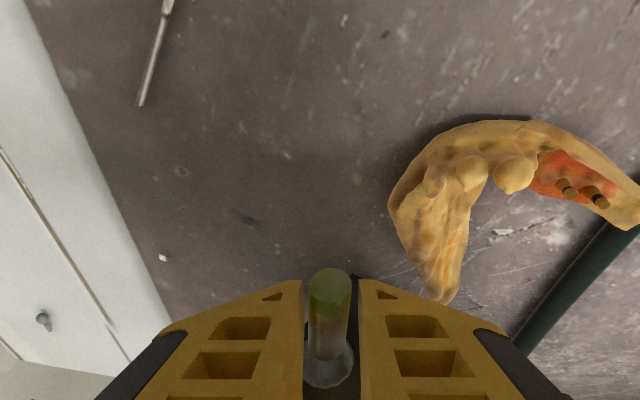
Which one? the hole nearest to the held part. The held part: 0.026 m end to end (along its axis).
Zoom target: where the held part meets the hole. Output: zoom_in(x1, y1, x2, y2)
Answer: zoom_in(230, 220, 410, 400)
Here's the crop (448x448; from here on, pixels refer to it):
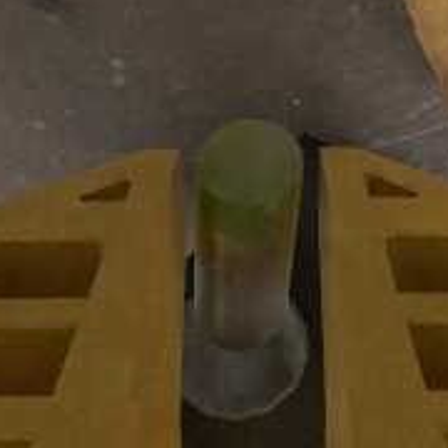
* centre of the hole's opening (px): [237, 343]
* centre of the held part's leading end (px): [240, 305]
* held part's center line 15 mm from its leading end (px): [244, 229]
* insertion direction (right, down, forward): [-0.01, 0.82, 0.58]
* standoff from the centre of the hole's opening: 2.8 mm
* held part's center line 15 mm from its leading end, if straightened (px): [243, 229]
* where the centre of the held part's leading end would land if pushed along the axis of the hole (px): [239, 318]
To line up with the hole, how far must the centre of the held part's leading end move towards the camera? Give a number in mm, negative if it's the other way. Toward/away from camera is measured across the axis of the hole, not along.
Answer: 3.3
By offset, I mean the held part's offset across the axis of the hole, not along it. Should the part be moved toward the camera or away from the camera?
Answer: toward the camera
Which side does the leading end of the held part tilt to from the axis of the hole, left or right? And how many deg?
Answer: 0 degrees
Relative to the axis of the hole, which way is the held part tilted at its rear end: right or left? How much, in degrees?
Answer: 0 degrees
